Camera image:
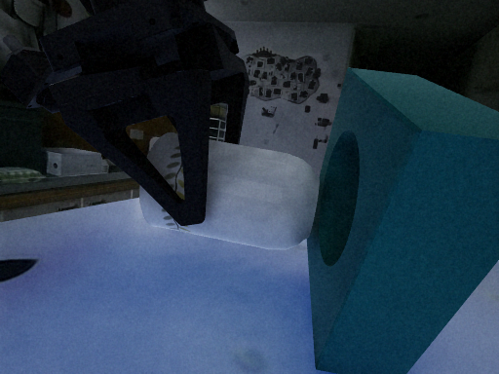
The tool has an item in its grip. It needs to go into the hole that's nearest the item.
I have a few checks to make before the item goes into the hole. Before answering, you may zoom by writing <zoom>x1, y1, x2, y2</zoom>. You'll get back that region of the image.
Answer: <zoom>130, 40, 410, 320</zoom>
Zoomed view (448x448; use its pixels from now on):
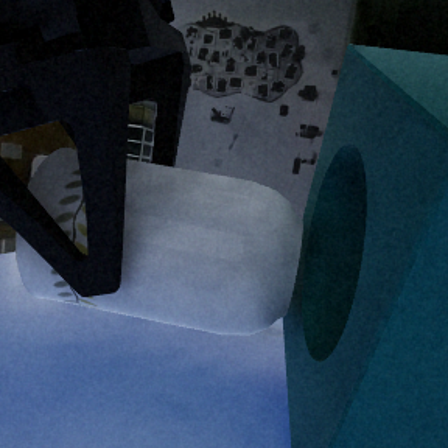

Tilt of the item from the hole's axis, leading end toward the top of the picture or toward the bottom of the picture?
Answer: down

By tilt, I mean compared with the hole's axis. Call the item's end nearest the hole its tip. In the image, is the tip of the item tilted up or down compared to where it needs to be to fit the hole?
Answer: down

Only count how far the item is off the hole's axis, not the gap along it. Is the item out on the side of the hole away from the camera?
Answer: Yes

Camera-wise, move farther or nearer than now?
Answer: Nearer

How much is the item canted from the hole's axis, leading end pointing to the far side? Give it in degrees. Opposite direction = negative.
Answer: -4

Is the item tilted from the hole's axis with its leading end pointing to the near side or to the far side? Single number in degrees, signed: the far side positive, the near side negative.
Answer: -4

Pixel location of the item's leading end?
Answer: (292, 267)

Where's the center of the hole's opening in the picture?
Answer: (327, 251)

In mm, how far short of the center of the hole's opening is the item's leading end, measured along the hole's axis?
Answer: 2.6 mm

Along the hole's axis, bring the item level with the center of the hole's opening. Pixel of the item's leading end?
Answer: (299, 268)

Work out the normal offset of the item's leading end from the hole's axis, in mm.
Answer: 40.9 mm
